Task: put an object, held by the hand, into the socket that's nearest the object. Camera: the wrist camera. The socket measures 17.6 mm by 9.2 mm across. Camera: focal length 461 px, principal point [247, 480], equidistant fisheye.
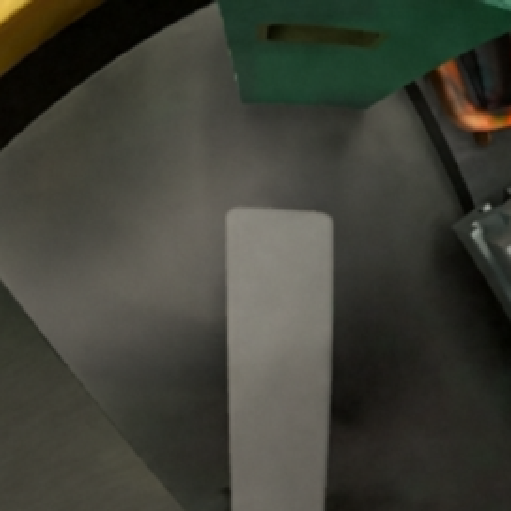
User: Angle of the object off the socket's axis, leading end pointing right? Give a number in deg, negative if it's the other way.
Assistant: -1

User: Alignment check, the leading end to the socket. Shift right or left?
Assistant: right

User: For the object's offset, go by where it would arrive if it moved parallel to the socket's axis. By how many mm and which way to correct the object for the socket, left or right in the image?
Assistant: 6.8 mm right

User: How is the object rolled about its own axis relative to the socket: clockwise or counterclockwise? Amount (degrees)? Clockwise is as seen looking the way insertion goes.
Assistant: 2° counterclockwise

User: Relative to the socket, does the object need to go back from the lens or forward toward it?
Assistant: Back from the lens, 7.3 mm.

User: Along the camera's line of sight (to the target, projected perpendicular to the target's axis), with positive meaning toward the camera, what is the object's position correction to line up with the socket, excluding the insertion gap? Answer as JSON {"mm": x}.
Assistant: {"mm": -7.3}

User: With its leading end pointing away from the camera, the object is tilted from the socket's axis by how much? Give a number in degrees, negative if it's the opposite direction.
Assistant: 15

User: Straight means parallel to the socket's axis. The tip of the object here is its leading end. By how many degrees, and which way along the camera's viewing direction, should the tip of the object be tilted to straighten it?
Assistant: 15° toward the camera

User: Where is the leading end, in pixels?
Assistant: [278, 209]

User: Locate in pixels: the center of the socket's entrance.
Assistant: [321, 35]

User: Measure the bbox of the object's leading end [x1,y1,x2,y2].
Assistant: [225, 204, 331, 215]

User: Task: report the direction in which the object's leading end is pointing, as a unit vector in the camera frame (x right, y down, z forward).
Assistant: [0.00, -0.93, -0.37]

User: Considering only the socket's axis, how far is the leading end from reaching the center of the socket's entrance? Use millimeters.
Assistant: 32.0 mm

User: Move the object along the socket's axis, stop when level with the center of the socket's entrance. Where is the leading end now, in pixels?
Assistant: [277, 20]

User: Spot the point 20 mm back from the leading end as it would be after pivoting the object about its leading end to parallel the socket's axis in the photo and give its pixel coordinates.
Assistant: [277, 326]
